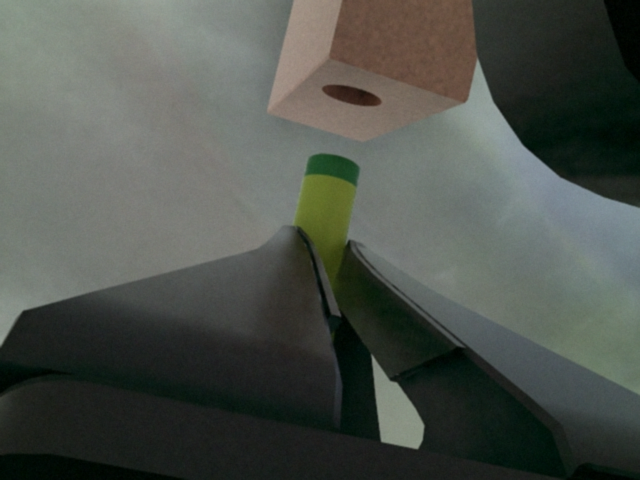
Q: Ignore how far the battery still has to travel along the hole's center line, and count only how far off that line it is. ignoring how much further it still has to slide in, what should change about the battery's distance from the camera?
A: make it closer
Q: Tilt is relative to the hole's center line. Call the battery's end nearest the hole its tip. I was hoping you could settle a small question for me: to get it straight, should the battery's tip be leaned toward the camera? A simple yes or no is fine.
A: Yes
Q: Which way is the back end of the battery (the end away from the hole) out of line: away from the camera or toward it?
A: Toward it
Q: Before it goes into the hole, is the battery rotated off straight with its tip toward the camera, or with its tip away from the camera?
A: It's rotated with its tip away from the camera.
